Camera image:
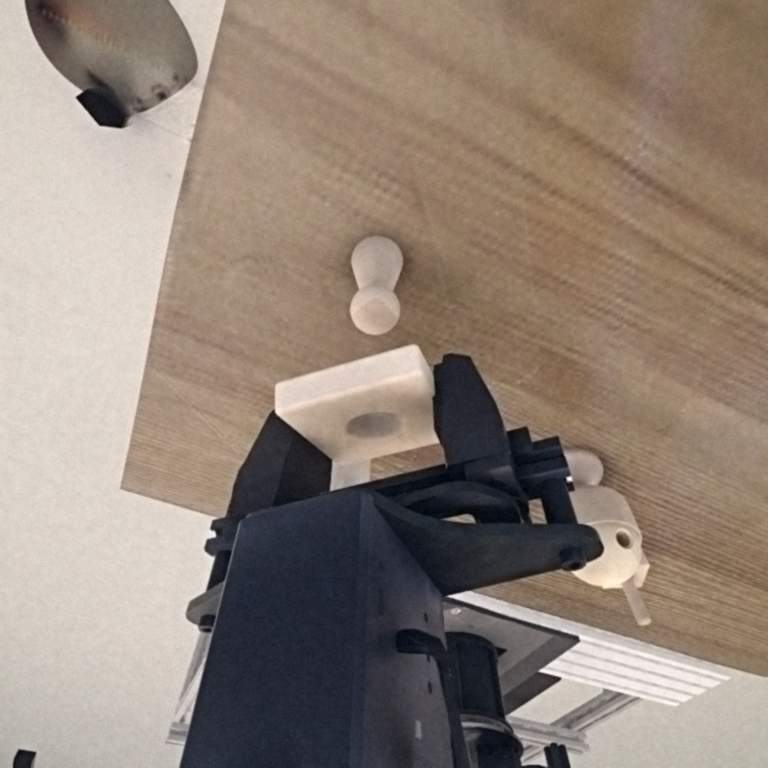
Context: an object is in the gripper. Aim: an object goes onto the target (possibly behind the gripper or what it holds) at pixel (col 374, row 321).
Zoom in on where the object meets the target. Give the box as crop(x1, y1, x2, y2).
crop(200, 280, 470, 550)
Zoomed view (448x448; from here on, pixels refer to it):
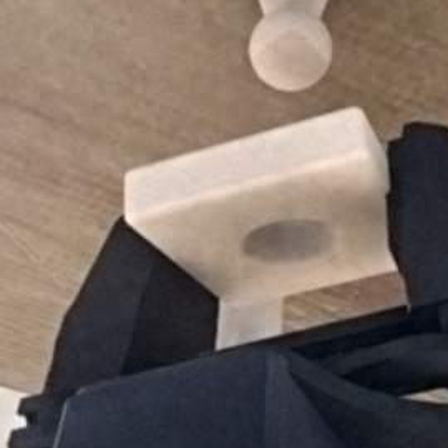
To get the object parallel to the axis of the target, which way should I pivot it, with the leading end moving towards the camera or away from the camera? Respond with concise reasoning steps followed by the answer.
If it were straight, the object would be seen about 37° from end-on
It's seen about 60° from end-on
Its tail end leans 60 - 37 = 23° away from the camera, so its leading end points towards the camera
Answer: Away
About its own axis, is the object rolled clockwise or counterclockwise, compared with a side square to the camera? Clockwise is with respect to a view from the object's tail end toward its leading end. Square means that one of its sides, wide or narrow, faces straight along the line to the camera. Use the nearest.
Counterclockwise
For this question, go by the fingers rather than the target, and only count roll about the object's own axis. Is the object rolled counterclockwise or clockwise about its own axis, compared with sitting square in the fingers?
Clockwise
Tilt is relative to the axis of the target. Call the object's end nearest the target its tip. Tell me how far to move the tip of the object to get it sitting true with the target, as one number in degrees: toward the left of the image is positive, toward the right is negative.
-7°
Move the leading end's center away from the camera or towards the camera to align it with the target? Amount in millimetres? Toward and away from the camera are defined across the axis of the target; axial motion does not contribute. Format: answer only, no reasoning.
Towards, 3.4 mm
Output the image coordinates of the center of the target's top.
[289, 68]
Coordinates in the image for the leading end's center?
[284, 196]
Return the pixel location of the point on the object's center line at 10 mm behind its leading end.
[289, 243]
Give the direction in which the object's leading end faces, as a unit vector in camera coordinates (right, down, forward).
[-0.11, -0.85, 0.52]
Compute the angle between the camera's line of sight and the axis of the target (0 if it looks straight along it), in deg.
28°
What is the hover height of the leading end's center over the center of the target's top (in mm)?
44.2 mm
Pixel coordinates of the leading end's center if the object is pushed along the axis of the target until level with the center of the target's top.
[288, 81]
